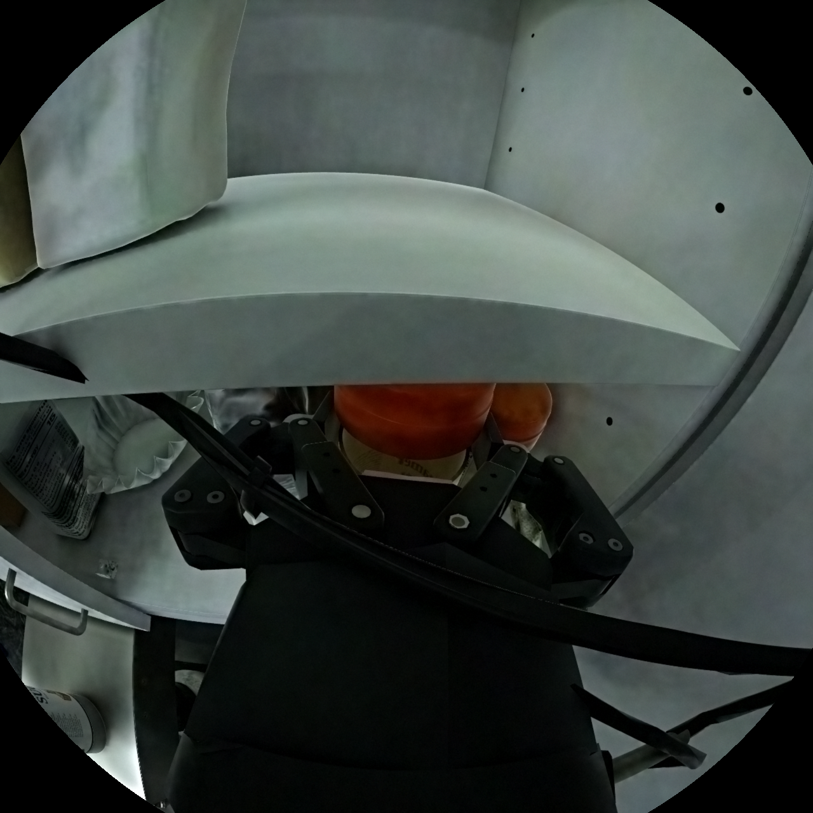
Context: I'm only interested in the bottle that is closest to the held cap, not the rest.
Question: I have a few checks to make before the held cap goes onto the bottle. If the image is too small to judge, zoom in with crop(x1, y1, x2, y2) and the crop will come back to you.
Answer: crop(320, 370, 530, 580)
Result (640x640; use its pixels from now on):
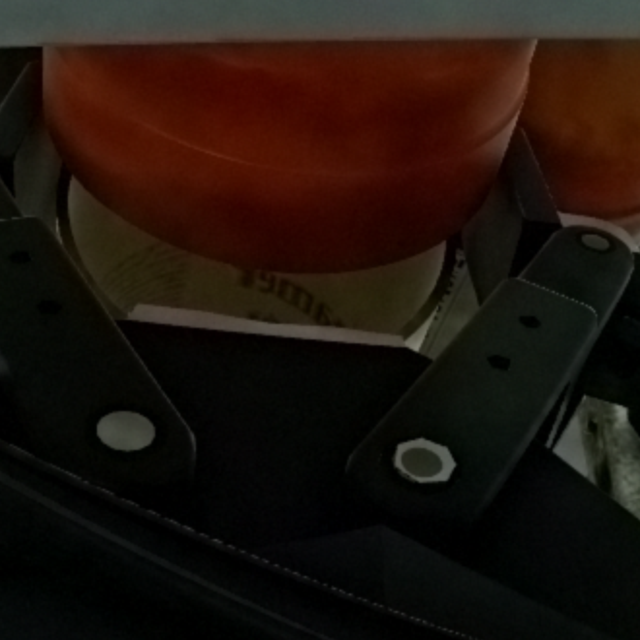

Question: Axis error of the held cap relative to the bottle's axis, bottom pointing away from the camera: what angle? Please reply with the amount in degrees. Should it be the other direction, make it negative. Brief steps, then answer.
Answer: If it were straight, the held cap would be seen about 47° from end-on
It's seen about 54° from end-on
Its rear end leans 54 - 47 = 7° away from the camera, so its bottom points toward the camera
So: -7

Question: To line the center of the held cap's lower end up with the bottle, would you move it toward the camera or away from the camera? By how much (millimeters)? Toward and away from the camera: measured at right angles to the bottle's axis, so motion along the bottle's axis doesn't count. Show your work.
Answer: Bottom at [274, 104], bottle at [258, 201]
Gap along the axis ≈ 16.3 mm
Pushed straight on, it lands at [261, 171]
Its miss has a component of 29.8 px away from the camera
Scale that way ≈ 4.34 px/mm
Offset = 29.8 / 4.34 = 6.9 mm
So: Toward, 6.9 mm
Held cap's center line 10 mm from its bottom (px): [283, 53]
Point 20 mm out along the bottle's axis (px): [274, 117]
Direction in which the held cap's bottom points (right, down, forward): [-0.14, 0.79, 0.60]
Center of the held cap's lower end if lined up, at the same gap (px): [271, 133]
